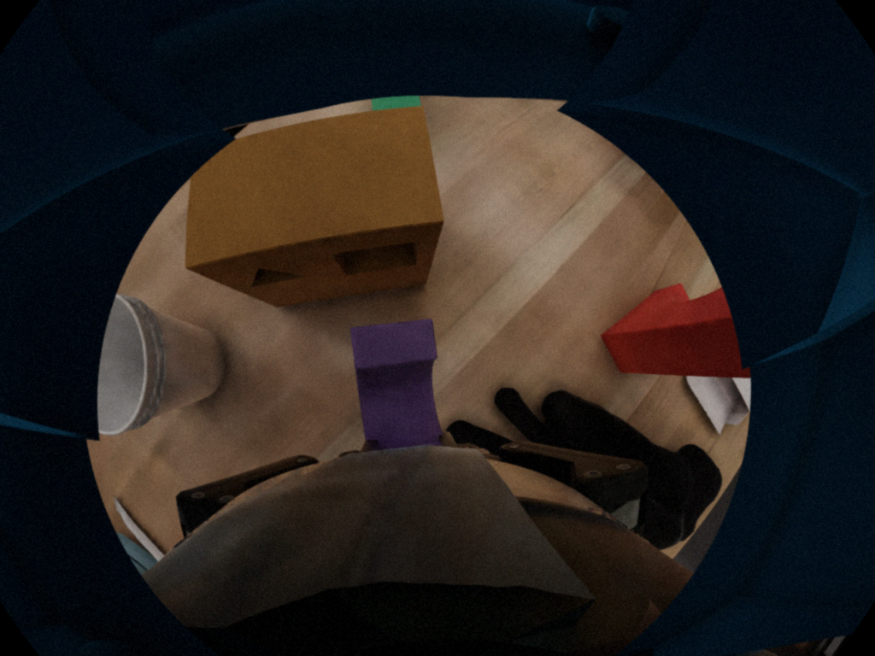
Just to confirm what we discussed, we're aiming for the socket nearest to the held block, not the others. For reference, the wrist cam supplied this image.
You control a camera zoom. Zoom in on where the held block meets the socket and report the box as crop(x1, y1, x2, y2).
crop(260, 230, 530, 500)
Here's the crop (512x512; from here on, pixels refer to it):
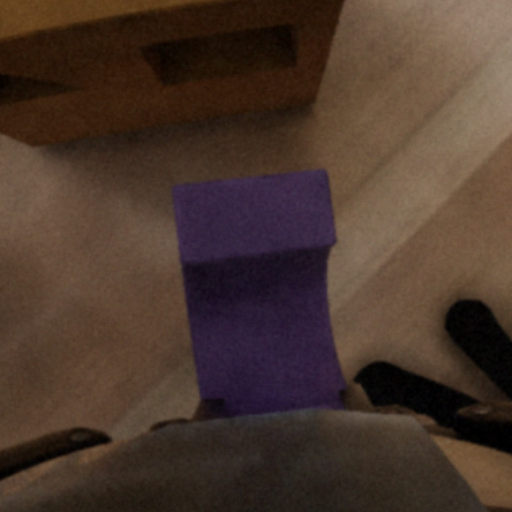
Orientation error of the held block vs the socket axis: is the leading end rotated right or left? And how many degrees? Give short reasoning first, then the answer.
Leading end at (243, 184)
50 mm back along its center line: (268, 372)
If it were straight, that would be at (272, 371)
The difference has a component of 4.0 px left
At about 3.78 px/mm, that's 4.0 / 3.78 = 1.1 mm
Its back end leans asin(1.1 / 50) = 1° that way, so its leading end points right
Final answer: right, 1 degree
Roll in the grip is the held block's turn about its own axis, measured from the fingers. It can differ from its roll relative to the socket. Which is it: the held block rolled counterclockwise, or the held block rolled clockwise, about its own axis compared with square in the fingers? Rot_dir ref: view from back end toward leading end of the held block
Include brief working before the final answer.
Across its leading end, its midline runs from (172, 192) to (312, 177)
Square in the fingers, that would run from (173, 193) to (314, 175)
So it's rolled about 8° clockwise
Final answer: clockwise
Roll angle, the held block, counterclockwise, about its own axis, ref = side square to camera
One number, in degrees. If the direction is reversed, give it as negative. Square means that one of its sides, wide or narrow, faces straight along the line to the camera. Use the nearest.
-6
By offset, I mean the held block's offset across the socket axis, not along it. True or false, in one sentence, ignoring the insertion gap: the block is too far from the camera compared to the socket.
True, it is too far from the camera.
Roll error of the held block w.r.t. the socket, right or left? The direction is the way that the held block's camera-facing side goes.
right
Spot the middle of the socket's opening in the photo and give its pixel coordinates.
(224, 57)
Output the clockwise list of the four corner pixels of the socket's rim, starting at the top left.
(136, 46), (301, 22), (296, 67), (163, 86)
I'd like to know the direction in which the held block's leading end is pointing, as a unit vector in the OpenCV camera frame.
[-0.13, -0.99, 0.08]
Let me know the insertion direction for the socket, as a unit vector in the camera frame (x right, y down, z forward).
[-0.15, -0.99, 0.07]
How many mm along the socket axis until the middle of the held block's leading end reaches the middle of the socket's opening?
33.4 mm
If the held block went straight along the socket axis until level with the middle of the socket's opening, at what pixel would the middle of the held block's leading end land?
(227, 63)
